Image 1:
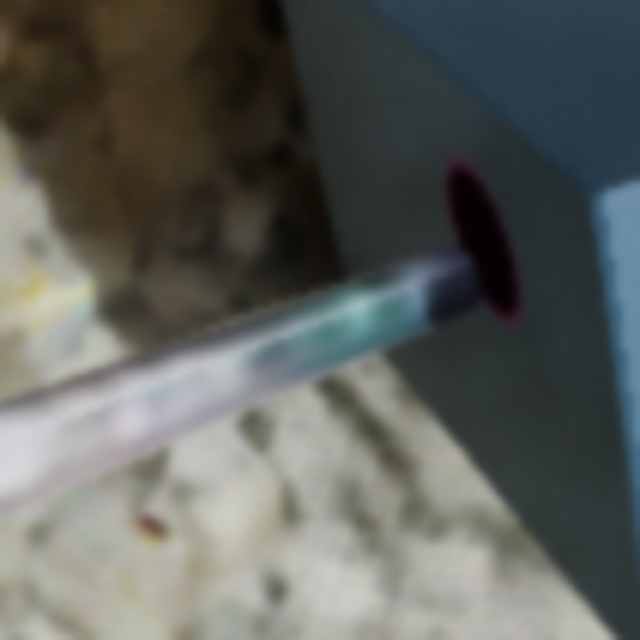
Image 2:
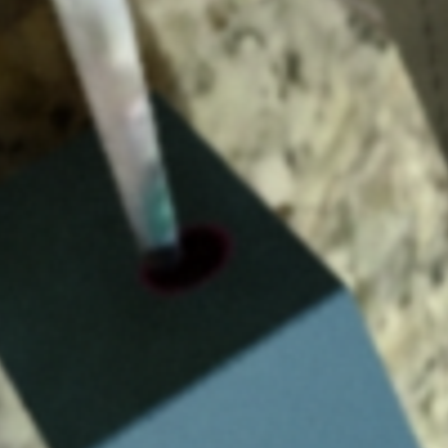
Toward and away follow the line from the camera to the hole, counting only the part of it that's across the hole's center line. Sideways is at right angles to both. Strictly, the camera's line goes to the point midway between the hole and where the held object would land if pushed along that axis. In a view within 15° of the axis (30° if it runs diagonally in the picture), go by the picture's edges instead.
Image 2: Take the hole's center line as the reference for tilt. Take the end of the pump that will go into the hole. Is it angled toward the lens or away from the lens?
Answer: Away from the lens
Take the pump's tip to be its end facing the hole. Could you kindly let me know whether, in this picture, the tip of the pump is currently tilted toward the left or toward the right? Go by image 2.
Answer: The tip is tilted toward the left.
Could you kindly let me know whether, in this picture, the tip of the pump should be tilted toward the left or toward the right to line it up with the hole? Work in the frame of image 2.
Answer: The tip should be tilted toward the right.
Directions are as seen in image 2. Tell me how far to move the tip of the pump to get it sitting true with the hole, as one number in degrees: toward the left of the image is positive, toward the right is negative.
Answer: -8°
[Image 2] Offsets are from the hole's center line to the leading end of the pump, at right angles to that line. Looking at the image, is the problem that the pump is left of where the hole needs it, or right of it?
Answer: It's left of it.
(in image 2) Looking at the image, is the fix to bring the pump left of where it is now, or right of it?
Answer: The fix is to bring it right.
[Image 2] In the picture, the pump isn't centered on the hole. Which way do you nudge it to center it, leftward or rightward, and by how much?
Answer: Rightward, 2.5 mm
